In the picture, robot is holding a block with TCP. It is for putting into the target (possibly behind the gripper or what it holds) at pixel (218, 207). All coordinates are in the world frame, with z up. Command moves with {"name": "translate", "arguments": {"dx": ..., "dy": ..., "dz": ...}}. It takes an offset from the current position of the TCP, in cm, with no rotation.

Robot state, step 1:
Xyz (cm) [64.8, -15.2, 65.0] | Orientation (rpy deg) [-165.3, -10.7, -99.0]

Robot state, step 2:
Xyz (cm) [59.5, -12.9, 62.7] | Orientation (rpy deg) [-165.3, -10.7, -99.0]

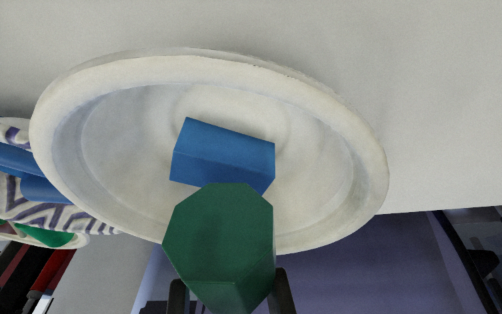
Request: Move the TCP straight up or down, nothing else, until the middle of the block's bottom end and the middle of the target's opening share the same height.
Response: {"name": "translate", "arguments": {"dx": 0.0, "dy": 0.0, "dz": -0.3}}

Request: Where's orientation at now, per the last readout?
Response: [-165.3, -10.7, -99.0]

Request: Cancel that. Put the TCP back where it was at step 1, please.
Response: {"name": "translate", "arguments": {"dx": 5.3, "dy": -2.3, "dz": 2.3}}
